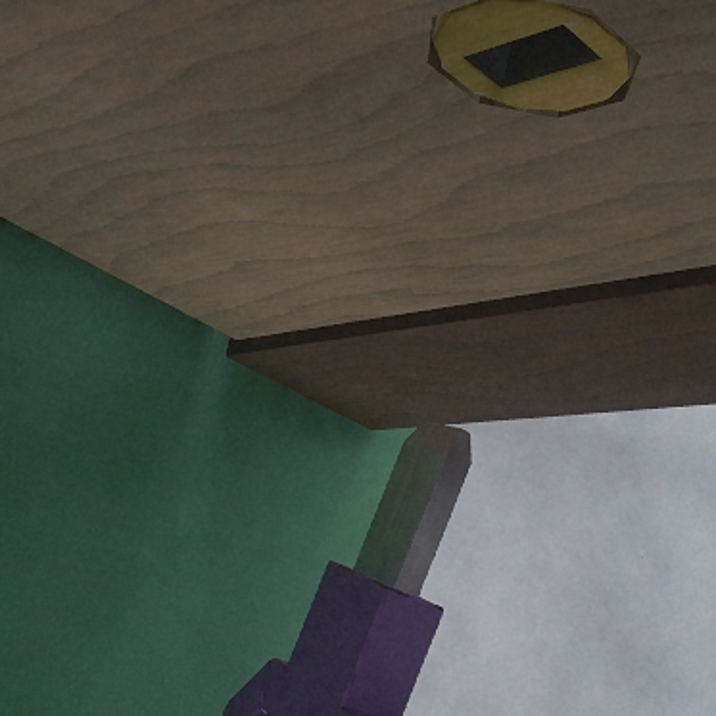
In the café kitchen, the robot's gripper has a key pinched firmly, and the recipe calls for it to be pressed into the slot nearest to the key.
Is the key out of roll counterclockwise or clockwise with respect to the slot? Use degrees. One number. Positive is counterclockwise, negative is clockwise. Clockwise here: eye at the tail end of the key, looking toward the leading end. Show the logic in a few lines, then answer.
Across its leading end, its midline runs from (436, 421) to (457, 431)
Matched to the slot, that would run from (438, 422) to (455, 430)
So it's rolled about 19° counterclockwise
So: 19

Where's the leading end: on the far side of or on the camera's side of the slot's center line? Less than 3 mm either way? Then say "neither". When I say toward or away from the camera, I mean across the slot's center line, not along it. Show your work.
Leading end at (446, 426), slot at (530, 57)
Gap along the axis ≈ 34.9 mm
Pushed straight in, it lands at (523, 83)
Its miss has a component of 26.8 px away from the camera
Scale that way ≈ 5.64 px/mm
Offset = 26.8 / 5.64 = 4.8 mm
So: far side

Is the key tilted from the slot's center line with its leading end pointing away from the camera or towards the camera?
towards

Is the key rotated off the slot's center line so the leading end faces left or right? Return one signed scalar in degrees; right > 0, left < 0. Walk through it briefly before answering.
Leading end at (446, 426)
20 mm back along its center line: (365, 632)
If it were straight, that would be at (399, 641)
The difference has a component of 35.4 px left
At about 11.3 px/mm, that's 35.4 / 11.3 = 3.1 mm
Its tail end leans asin(3.1 / 20) = 9° that way, so its leading end points right
So: 9
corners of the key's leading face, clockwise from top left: (416, 417), (457, 425), (479, 435), (437, 427)
